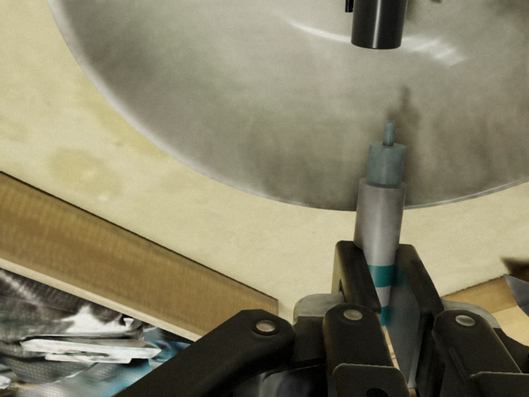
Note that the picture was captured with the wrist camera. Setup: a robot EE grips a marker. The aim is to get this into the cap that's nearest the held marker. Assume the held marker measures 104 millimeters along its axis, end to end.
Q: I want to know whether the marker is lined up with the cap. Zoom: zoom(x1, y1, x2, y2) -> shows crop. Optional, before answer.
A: zoom(280, 0, 520, 240)
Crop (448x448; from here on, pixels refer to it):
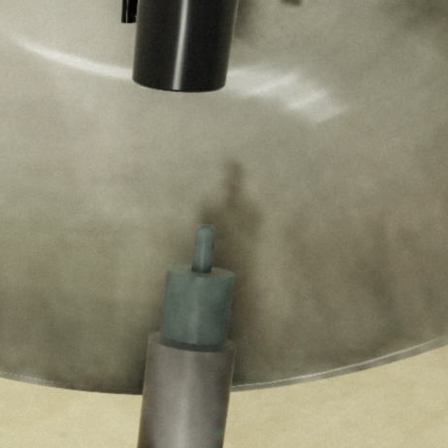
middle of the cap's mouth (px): (178, 83)
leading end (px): (206, 223)
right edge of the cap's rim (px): (219, 86)
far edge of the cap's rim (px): (179, 75)
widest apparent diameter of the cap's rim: 82 px
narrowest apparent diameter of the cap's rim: 15 px
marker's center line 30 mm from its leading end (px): (182, 430)
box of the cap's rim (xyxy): [137, 75, 219, 91]
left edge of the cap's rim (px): (137, 80)
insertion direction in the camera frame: [0.03, -0.90, -0.43]
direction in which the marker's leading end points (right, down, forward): [0.06, -0.96, -0.27]
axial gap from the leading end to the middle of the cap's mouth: 18.5 mm
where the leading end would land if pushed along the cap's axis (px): (224, 87)
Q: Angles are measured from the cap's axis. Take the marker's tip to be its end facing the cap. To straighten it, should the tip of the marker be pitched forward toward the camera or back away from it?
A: The tip should be pitched forward toward the camera.
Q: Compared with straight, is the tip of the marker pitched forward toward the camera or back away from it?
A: The tip is pitched back away from the camera.
